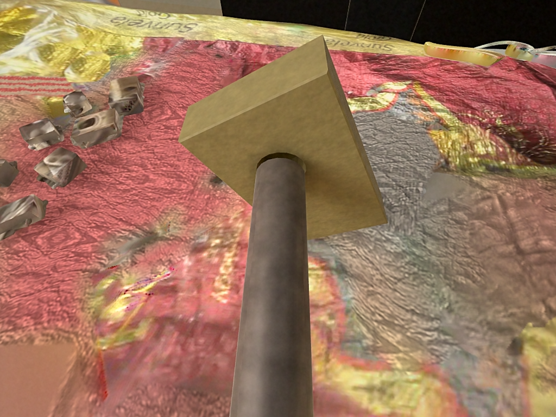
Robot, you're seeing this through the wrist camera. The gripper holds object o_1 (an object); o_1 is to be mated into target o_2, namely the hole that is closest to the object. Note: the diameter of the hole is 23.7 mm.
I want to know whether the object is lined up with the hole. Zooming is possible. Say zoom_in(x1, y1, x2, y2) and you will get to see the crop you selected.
zoom_in(100, 90, 380, 370)
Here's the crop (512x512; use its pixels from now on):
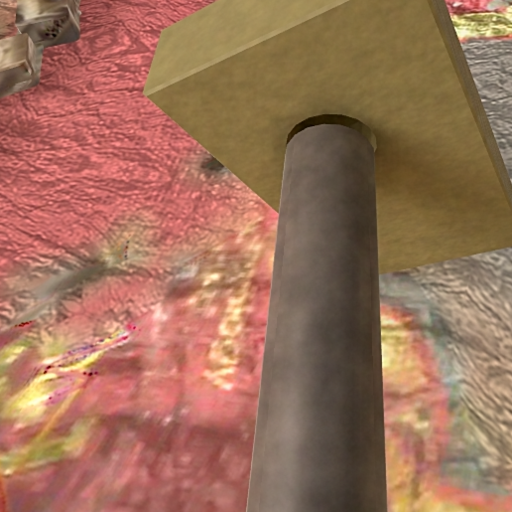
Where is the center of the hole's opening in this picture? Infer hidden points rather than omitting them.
(331, 146)
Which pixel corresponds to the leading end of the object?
(329, 157)
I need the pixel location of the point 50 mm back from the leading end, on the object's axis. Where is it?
(322, 352)
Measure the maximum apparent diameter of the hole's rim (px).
91 px
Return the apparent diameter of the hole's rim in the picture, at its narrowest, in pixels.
59 px
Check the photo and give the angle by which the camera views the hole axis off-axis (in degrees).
49°
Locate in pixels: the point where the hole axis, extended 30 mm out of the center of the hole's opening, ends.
(330, 247)
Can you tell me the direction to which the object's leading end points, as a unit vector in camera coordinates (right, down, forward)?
[0.03, -0.81, 0.59]
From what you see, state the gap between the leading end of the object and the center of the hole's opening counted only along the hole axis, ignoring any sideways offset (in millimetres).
6 mm
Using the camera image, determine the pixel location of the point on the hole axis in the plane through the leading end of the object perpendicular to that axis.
(331, 164)
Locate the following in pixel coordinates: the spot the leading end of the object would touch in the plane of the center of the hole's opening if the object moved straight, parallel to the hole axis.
(330, 139)
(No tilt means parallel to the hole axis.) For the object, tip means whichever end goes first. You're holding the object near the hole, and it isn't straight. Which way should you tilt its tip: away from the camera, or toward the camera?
toward
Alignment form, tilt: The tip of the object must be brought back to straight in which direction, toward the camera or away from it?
The tip must be brought back 4° toward the camera.
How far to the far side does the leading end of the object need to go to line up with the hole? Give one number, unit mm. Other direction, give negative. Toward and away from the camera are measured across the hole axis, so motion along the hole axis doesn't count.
3
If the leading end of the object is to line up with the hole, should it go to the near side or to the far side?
far side
